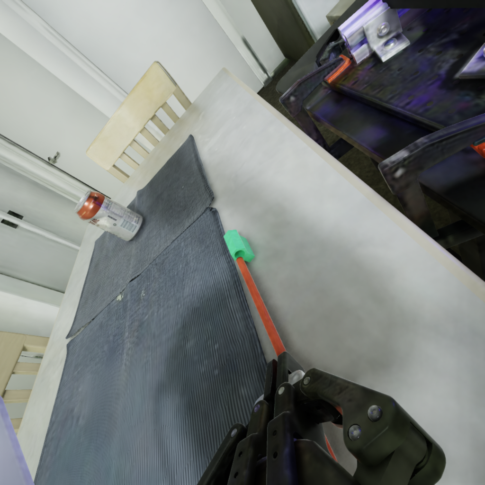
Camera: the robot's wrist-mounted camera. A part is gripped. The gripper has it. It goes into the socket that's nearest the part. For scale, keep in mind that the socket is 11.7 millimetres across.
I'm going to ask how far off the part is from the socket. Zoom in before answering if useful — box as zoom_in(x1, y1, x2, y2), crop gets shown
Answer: zoom_in(180, 190, 280, 290)
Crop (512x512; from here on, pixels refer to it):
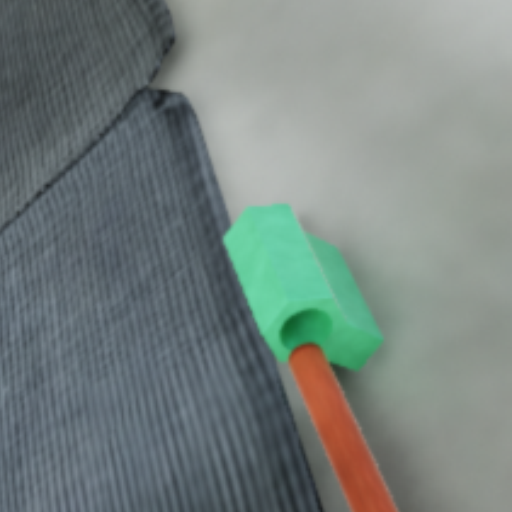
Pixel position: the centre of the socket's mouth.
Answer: (306, 330)
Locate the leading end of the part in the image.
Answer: (305, 356)
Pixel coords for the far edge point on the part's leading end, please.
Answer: (310, 368)
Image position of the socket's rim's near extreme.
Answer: (298, 311)
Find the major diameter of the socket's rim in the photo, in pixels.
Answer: 55 px
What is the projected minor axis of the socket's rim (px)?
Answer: 40 px
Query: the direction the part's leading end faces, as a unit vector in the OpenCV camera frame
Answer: [-0.30, -0.60, 0.74]
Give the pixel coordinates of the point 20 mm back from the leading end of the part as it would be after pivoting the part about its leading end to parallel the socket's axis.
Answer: (332, 419)
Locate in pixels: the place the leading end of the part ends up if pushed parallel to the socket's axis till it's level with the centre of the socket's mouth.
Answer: (303, 351)
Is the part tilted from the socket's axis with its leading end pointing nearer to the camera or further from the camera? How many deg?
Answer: 0 degrees
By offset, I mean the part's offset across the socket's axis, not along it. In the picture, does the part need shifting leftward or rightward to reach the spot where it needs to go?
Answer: It needs shifting rightward.
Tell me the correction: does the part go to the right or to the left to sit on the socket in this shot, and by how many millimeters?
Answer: To the right, 2.4 millimeters
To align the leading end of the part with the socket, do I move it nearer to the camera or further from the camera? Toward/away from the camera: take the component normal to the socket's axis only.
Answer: nearer
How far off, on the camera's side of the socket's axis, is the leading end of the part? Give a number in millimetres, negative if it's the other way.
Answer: -5.4
